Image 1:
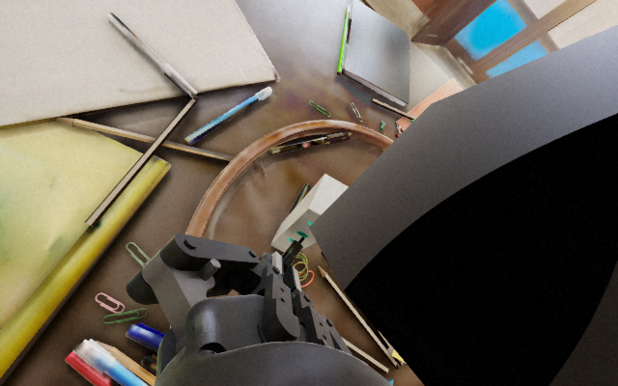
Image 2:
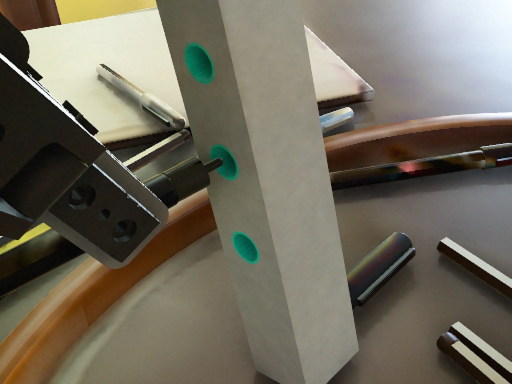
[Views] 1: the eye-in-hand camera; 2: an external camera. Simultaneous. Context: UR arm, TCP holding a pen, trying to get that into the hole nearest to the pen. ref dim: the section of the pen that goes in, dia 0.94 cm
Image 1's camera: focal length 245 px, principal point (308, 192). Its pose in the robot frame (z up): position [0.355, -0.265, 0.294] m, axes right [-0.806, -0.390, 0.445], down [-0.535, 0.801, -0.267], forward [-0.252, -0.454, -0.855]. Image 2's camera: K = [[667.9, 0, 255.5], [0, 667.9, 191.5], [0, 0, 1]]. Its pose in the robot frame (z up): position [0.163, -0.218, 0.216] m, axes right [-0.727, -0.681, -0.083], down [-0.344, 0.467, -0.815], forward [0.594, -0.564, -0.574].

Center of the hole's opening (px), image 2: (224, 162)
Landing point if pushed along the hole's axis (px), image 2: (227, 157)
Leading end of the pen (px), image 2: (222, 160)
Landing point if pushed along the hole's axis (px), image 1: (305, 234)
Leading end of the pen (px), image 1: (304, 237)
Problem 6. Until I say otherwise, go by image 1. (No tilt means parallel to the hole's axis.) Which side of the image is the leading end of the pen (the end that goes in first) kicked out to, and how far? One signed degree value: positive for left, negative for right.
-13°
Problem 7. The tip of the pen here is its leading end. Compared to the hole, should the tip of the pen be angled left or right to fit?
Left.
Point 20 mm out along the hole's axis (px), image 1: (291, 256)
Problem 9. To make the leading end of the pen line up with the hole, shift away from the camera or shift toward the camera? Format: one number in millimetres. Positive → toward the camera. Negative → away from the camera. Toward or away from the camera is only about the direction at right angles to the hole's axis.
-1.7
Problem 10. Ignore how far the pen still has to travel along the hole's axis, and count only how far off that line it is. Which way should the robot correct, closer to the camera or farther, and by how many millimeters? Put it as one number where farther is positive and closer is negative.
+1.7 mm
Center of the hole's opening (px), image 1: (302, 234)
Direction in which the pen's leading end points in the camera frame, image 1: [0.59, -0.69, 0.42]
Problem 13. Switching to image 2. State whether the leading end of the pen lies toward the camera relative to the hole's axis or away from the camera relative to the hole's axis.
Toward
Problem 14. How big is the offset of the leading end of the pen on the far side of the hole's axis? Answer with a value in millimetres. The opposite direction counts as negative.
-2.7
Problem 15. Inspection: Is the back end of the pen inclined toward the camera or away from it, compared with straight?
The back end is inclined 13° away from the camera.
